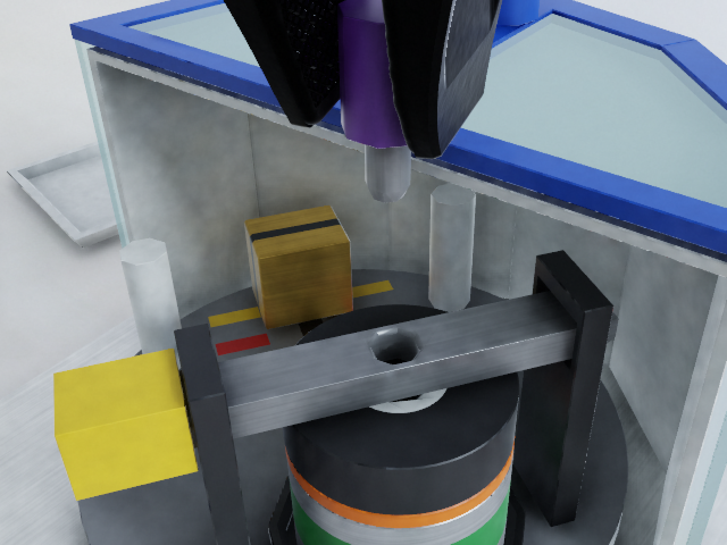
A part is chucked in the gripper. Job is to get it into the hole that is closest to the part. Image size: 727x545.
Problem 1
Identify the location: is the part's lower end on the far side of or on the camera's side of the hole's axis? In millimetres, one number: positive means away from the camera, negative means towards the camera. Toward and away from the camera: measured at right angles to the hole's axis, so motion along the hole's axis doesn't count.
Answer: 3.2
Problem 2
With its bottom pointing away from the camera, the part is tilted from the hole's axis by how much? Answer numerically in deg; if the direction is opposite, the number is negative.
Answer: -1
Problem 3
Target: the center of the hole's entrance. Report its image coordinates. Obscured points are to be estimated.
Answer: [395, 345]
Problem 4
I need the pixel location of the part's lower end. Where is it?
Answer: [387, 196]
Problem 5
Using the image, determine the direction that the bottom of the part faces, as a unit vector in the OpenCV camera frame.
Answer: [0.01, 0.82, 0.57]
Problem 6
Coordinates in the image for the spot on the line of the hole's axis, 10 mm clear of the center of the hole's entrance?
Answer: [395, 307]
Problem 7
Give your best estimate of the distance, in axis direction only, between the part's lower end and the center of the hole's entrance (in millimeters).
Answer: 34.2
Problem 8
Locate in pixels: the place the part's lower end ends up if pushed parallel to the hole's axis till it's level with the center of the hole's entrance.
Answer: [389, 335]
